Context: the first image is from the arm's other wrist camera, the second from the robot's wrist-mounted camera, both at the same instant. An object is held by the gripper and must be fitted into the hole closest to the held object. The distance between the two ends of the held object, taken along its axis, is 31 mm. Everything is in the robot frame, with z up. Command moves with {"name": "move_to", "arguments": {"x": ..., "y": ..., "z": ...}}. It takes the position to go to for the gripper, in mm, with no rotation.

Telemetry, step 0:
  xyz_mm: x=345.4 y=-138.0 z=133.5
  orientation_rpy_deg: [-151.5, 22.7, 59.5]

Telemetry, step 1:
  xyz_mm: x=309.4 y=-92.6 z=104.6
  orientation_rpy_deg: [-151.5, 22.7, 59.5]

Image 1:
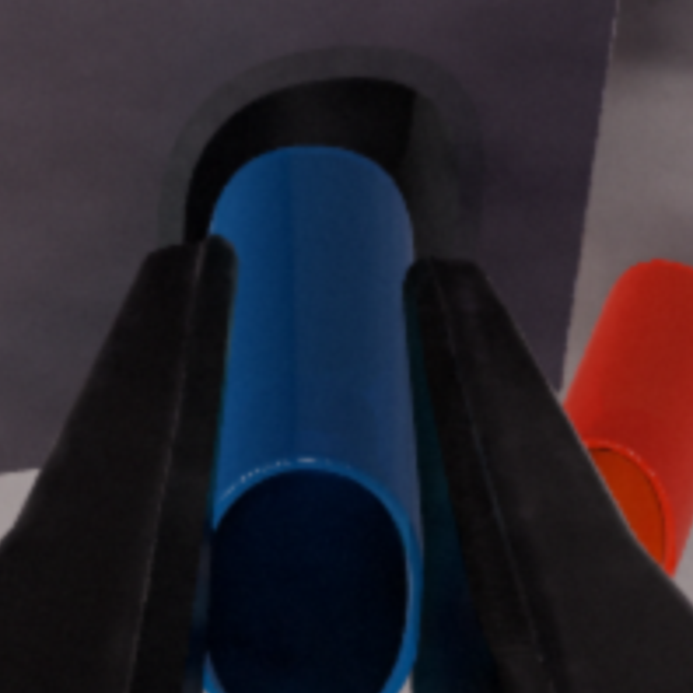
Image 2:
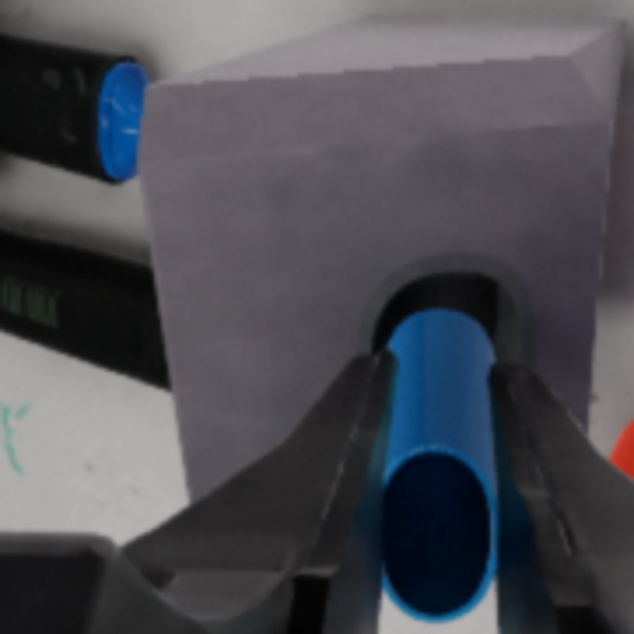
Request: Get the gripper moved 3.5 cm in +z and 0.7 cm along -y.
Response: {"name": "move_to", "arguments": {"x": 309.4, "y": -99.6, "z": 139.6}}
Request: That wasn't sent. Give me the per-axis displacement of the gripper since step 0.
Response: x=-36.0 y=45.4 z=-28.9
